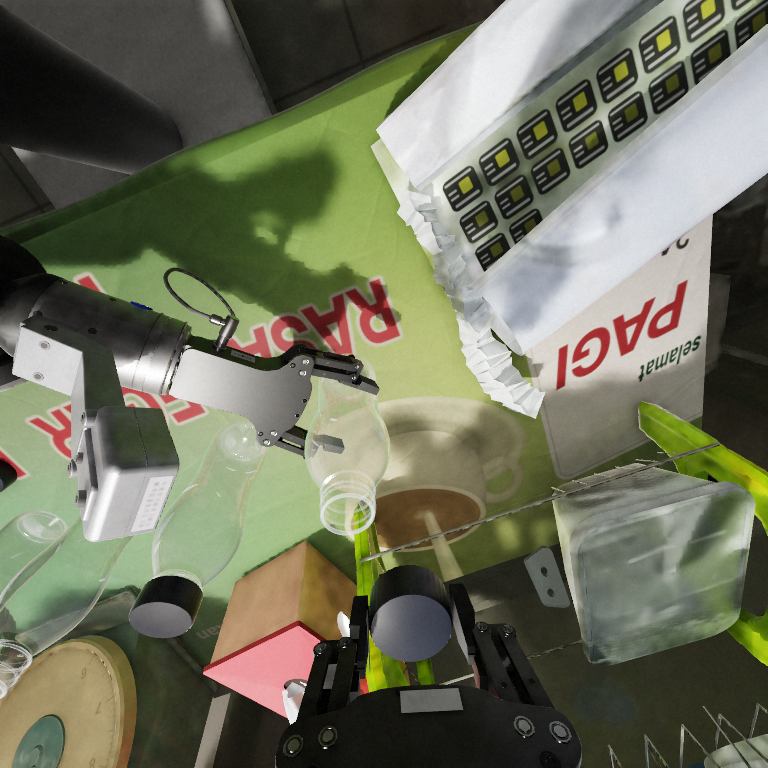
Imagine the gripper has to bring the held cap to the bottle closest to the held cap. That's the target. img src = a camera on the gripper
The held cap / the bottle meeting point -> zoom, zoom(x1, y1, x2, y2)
zoom(290, 490, 500, 700)
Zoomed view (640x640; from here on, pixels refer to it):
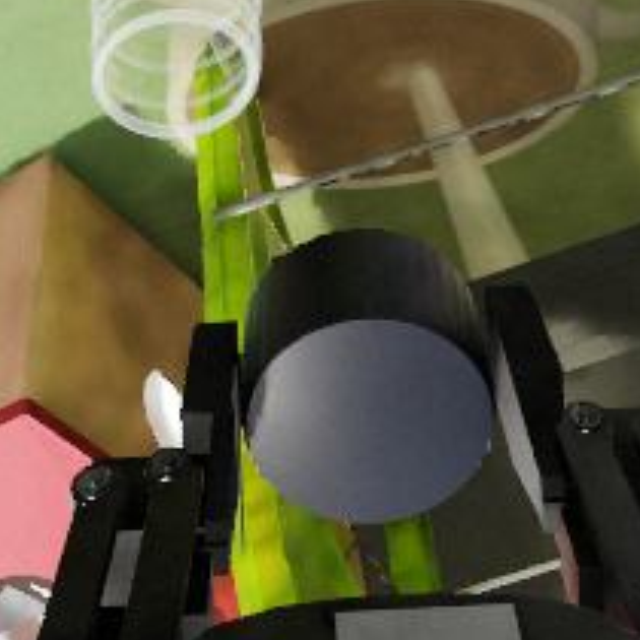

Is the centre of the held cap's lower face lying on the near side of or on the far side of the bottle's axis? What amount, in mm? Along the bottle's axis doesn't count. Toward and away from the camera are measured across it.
18.9 mm to the far side

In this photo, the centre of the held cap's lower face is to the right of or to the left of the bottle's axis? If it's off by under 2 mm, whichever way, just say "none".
Right

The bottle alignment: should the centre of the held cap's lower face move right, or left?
Left

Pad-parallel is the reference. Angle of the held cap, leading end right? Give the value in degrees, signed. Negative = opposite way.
0

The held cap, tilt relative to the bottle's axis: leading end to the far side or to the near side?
Far side

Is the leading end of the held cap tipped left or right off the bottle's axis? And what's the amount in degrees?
4 degrees right

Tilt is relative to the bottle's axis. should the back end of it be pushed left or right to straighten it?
right
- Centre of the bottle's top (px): (176, 79)
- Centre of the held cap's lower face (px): (360, 330)
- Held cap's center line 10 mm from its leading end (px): (365, 380)
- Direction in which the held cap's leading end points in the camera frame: [-0.02, -0.20, 0.98]
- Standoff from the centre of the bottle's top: 42.4 mm
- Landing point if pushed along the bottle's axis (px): (326, 130)
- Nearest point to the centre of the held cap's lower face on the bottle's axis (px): (178, 280)
